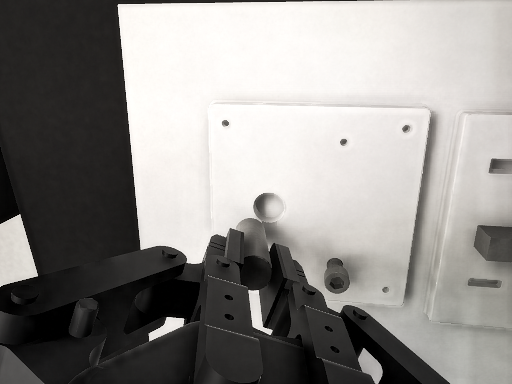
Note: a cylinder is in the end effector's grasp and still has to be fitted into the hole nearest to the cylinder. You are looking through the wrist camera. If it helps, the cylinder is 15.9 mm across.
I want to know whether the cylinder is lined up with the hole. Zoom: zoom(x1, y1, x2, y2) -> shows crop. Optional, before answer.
zoom(190, 160, 310, 280)
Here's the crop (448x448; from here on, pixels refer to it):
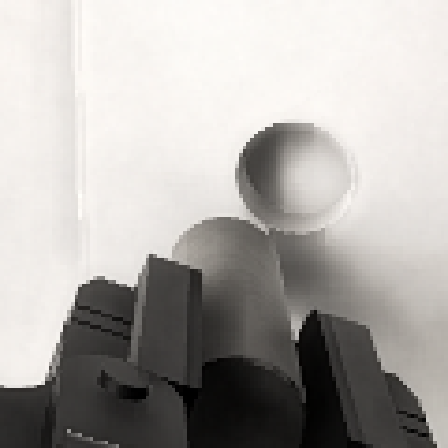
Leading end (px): (224, 268)
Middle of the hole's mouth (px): (294, 178)
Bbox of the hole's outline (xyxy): [236, 122, 353, 232]
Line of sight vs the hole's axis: 21°
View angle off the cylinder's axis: 21°
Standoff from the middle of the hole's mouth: 9.6 mm
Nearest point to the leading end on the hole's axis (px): (287, 201)
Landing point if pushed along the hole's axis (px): (234, 242)
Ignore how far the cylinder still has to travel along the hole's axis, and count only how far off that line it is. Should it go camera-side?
Yes.
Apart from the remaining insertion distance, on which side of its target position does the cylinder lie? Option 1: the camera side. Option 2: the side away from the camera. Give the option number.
2
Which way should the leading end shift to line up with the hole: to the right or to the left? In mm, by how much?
Right, 5.3 mm
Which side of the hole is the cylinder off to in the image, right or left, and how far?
Left, 5.3 mm
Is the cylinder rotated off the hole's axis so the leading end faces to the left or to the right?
Left
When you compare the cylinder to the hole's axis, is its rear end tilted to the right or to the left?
Right
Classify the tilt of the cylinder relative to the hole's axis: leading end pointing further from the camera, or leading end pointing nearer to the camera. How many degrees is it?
Further, 7°
